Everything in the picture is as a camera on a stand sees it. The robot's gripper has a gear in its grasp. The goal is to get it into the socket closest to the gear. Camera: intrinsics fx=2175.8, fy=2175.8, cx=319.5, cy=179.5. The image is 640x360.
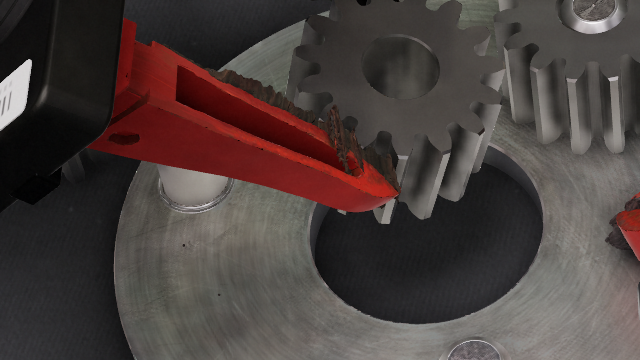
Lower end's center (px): [381, 136]
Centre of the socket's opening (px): [425, 224]
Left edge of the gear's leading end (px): [280, 142]
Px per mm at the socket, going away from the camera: 3.7
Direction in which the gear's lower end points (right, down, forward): [-0.12, 0.53, 0.84]
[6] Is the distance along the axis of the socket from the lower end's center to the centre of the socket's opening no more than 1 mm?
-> No
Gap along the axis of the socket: 29 mm
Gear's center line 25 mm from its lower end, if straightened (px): [366, 57]
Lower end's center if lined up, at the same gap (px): [409, 139]
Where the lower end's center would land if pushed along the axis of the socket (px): [398, 221]
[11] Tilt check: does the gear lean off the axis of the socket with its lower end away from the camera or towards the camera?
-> Away
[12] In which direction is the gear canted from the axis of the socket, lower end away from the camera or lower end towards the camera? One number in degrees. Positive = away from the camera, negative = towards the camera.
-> 8
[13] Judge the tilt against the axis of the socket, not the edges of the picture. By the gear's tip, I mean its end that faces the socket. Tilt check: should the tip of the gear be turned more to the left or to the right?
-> right
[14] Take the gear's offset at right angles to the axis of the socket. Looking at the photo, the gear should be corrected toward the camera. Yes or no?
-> Yes
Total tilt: 16°
